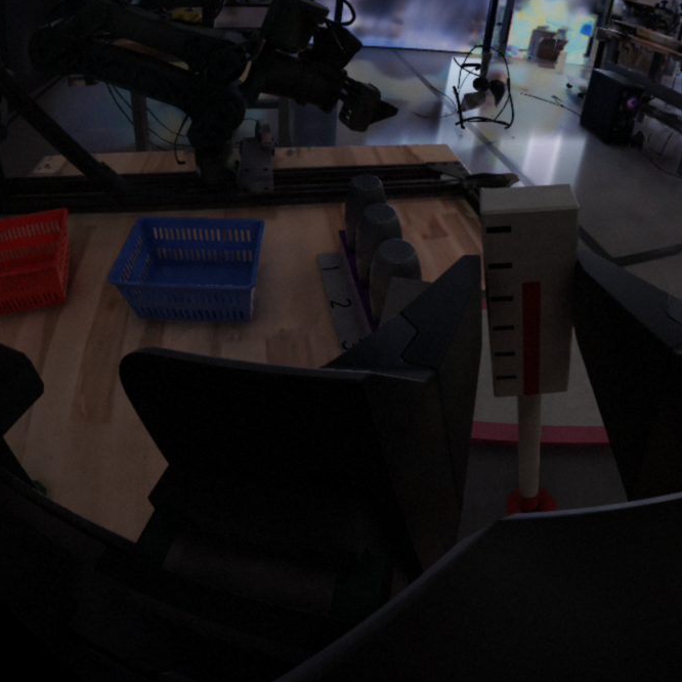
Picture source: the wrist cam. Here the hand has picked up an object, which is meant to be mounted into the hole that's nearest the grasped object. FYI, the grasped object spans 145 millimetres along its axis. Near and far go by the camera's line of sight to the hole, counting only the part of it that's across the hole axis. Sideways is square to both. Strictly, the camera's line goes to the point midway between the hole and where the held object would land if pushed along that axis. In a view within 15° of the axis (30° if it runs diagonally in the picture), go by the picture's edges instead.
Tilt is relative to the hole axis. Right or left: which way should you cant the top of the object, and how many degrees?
Right, 12 degrees
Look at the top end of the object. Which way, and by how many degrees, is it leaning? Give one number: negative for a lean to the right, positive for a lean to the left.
+12°
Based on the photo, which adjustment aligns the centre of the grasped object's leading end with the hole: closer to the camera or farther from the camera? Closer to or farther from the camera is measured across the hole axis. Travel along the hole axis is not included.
Farther
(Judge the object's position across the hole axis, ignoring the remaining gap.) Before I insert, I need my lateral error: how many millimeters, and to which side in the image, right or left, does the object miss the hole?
0.8 mm, left
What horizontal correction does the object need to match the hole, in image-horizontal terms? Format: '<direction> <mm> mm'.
right 0.8 mm
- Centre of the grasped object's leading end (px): [528, 507]
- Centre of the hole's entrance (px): [531, 506]
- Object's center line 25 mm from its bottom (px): [528, 481]
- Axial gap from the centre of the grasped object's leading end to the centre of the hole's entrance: 6.8 mm
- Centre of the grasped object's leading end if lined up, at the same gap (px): [535, 500]
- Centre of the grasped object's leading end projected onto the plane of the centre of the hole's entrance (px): [525, 512]
